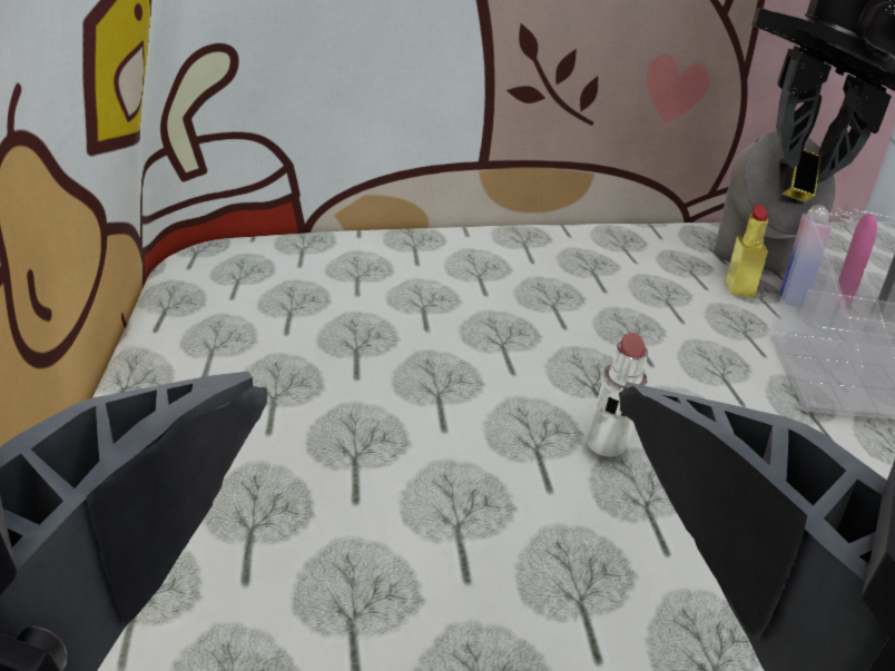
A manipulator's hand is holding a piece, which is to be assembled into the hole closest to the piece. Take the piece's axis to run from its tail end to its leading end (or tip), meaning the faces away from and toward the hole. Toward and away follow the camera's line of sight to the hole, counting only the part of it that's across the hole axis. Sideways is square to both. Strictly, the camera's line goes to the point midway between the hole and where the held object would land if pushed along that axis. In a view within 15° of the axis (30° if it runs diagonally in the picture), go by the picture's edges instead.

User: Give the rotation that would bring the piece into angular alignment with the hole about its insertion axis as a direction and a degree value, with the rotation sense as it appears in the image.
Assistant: anticlockwise 12 deg
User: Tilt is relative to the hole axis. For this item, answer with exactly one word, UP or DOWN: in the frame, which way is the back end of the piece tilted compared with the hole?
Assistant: UP
